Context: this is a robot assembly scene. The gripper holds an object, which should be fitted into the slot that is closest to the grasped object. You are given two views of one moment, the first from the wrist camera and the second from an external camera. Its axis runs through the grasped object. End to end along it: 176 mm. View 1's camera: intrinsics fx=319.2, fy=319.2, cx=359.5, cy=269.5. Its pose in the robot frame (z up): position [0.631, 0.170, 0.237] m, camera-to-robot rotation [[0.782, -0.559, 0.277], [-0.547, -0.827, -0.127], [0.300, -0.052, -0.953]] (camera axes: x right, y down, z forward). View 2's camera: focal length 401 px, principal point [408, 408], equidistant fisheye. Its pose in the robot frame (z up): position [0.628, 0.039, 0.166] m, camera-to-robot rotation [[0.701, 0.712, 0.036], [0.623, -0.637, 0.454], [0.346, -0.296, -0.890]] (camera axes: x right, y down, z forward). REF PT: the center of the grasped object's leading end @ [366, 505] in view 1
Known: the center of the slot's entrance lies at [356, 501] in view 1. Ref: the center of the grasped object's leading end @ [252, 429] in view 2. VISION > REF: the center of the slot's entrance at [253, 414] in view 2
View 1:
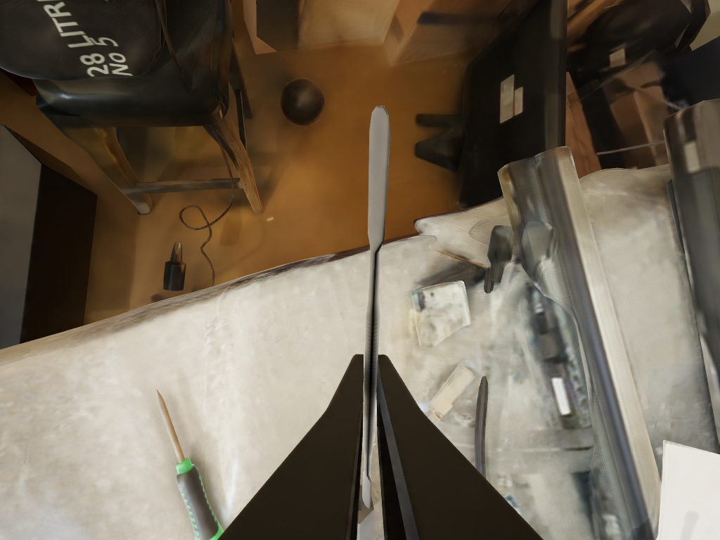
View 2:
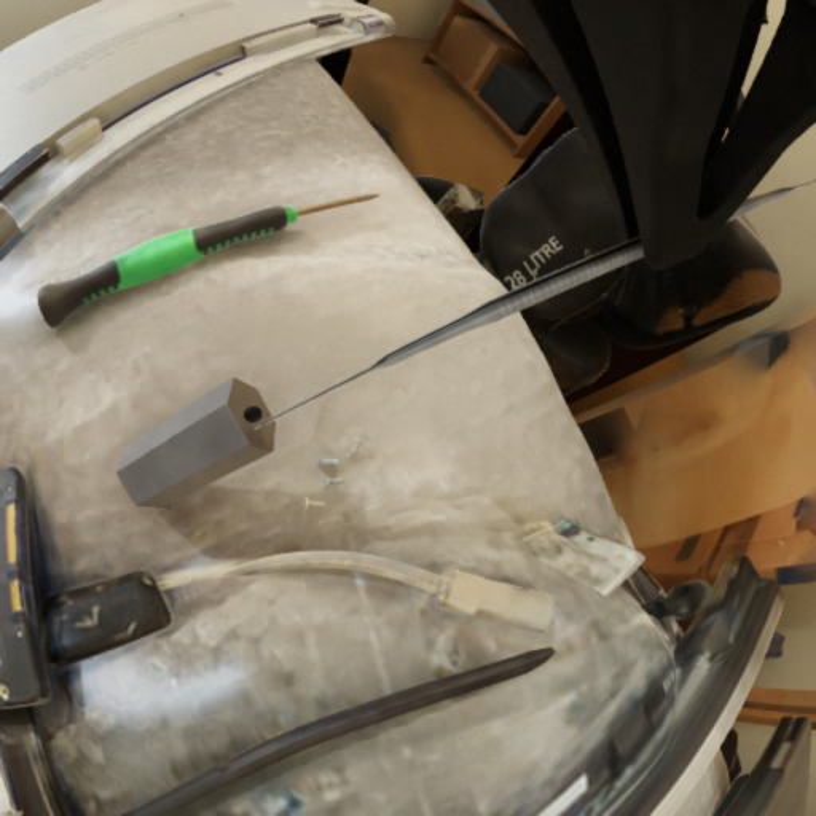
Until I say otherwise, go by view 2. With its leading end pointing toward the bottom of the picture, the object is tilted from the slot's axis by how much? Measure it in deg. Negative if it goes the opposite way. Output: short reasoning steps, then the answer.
Leading end at [252, 429]
50 mm back along its center line: [473, 319]
If it were straight, that would be at [472, 318]
The difference has a component of 1.4 px toward the bottom of the picture
At about 5.32 px/mm, that's 1.4 / 5.32 = 0.3 mm
Its back end leans asin(0.3 / 50) = 0° that way
Final answer: 0
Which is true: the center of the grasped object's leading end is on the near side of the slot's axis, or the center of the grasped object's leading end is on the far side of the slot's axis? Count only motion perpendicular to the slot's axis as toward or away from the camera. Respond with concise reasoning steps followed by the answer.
View 2: leading end at [252, 429], slot at [253, 414]
View 1: leading end at [366, 505], slot at [356, 501]
Let g be the gap along the axis, d the offset away from view 2's camera, and s the offset downward in view 2
s ≈ 2.8 mm
In view 2 it looks -1.6 mm out along the axis: 0.89 g + 0.46 d - 0.01 s = -1.6
In view 1 it looks 4.8 mm across the axis (right is positive): -0.59 d + 0.81 s = 4.8
Solving: g = 0.5 mm, d = -4.3 mm
Final answer: Near side
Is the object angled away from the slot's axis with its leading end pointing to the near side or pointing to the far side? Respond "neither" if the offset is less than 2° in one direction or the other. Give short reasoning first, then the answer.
If it were straight, the object would be seen about 61° from end-on
It's seen about 61° from end-on
Its back end leans 61 - 61 = 0°
Final answer: neither
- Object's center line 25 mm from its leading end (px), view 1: [366, 480]
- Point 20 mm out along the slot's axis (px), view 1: [355, 482]
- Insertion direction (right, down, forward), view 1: [0.00, 0.84, 0.54]
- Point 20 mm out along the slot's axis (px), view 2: [329, 373]
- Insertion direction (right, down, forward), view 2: [-0.90, 0.43, 0.13]
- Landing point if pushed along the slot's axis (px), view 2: [250, 430]
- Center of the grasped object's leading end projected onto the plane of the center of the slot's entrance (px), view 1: [366, 506]
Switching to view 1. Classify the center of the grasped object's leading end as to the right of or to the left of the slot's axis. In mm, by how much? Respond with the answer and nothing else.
Right, 4.9 mm
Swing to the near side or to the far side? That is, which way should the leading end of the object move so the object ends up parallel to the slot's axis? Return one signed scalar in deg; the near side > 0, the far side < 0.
0
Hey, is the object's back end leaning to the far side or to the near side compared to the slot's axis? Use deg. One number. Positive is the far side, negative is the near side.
0
